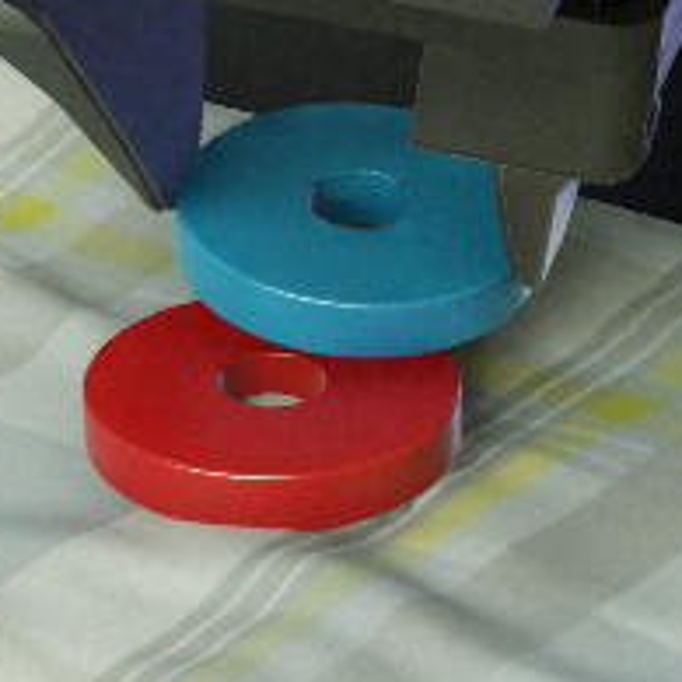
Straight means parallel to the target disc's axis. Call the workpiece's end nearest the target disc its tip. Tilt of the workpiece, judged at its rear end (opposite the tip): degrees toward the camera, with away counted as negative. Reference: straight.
7°
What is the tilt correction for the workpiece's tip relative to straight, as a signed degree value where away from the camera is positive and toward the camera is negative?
-7°
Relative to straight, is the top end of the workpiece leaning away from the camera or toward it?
It leans 7 degrees toward the camera.
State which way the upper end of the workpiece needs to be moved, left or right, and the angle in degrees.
Left, 3 degrees
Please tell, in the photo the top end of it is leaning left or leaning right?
right
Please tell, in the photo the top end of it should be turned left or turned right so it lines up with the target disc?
left
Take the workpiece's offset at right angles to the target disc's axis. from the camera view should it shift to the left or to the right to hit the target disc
to the left
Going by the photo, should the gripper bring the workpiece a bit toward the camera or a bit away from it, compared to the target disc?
A bit toward the camera, 24.4 mm.
